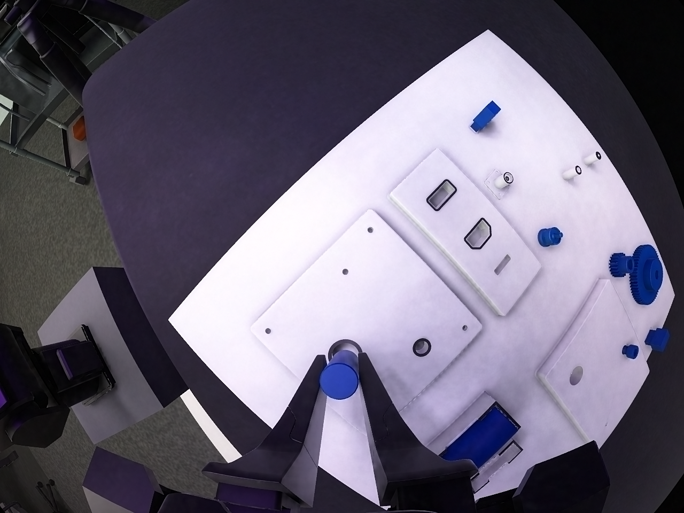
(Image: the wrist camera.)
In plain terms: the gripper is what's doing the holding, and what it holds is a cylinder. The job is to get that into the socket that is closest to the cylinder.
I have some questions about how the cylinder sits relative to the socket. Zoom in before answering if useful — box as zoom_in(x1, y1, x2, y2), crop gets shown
zoom_in(310, 330, 430, 450)
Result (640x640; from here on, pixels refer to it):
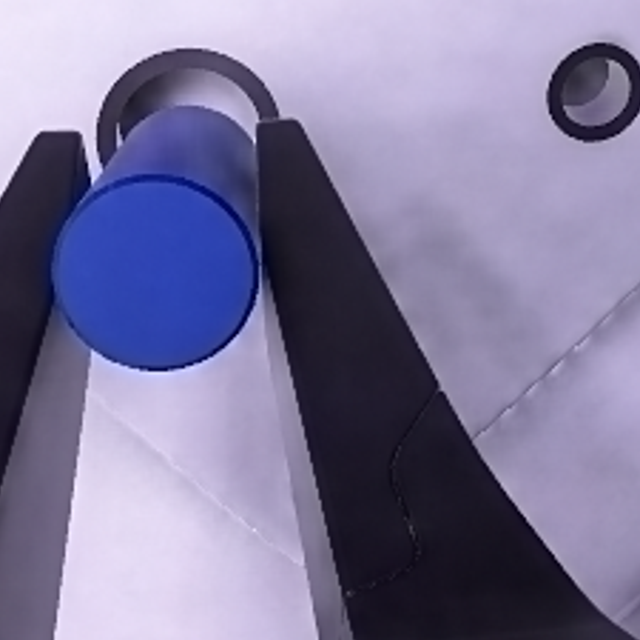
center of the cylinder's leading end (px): (188, 177)
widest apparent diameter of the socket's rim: 146 px
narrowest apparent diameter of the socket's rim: 136 px
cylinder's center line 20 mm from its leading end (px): (177, 209)
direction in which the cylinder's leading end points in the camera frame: [0.06, 0.21, 0.98]
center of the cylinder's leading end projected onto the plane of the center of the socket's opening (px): (186, 137)
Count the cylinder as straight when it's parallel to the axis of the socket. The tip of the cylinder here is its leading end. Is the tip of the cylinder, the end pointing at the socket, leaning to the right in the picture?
Yes
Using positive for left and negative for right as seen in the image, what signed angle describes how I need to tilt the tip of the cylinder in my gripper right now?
3°
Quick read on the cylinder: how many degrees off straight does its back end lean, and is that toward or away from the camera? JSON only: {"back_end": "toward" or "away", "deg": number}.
{"back_end": "toward", "deg": 9}
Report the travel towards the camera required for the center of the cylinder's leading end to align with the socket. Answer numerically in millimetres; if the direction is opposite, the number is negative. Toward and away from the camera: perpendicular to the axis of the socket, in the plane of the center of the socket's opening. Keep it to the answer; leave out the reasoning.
0
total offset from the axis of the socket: 0 mm
